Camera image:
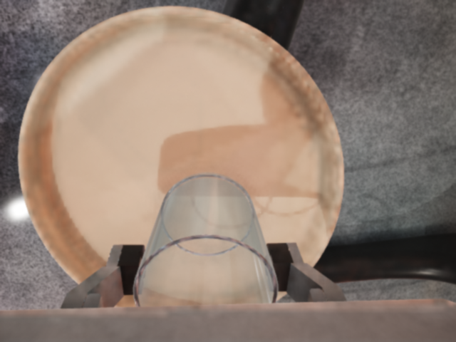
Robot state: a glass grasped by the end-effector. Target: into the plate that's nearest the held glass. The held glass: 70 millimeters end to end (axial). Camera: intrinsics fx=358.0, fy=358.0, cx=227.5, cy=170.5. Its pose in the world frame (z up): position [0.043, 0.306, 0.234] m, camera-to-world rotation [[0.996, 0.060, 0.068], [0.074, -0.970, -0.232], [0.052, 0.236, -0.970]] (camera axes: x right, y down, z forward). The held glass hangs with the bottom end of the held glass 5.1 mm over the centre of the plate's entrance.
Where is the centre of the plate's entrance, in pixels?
(185, 184)
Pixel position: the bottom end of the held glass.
(207, 213)
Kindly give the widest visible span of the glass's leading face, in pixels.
91
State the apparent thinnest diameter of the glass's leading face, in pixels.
79
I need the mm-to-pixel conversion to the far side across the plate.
1.6
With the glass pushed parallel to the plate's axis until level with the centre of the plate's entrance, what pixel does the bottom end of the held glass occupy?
(207, 210)
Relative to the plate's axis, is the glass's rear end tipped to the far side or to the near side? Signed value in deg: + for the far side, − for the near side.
10
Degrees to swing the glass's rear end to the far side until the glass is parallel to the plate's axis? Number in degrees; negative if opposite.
-10
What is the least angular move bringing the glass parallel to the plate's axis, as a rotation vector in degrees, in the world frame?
[-10, 0, 0]
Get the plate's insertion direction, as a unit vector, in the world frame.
[0.00, 0.00, -1.00]
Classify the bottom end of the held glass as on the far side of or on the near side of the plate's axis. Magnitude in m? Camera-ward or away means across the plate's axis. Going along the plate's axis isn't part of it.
0.0151 m to the far side
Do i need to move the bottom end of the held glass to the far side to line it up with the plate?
No
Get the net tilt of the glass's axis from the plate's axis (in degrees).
10
